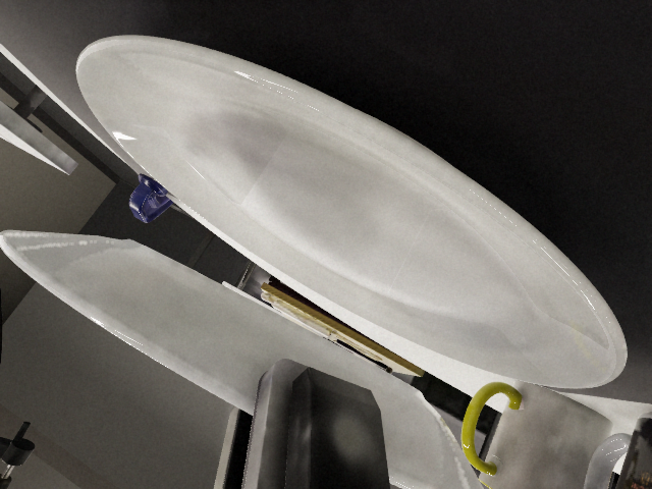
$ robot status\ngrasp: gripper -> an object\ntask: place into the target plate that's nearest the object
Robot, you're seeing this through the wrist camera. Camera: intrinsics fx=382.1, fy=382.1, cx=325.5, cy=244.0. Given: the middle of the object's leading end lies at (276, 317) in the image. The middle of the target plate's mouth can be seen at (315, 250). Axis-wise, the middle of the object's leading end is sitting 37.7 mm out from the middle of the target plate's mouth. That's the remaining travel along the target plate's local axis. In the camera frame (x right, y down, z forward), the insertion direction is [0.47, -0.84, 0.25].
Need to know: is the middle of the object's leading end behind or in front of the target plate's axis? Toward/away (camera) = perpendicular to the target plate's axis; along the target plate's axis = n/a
in front

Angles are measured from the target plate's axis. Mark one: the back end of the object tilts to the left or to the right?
right

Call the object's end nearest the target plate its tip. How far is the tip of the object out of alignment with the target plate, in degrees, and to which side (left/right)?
1.5 degrees, left

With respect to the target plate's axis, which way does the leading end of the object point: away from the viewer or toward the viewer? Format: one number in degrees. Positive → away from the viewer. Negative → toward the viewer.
-0.8
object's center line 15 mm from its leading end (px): (259, 349)
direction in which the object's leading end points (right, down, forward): [0.45, -0.86, 0.24]
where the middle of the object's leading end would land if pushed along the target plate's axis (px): (318, 243)
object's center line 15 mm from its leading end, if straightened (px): (258, 349)
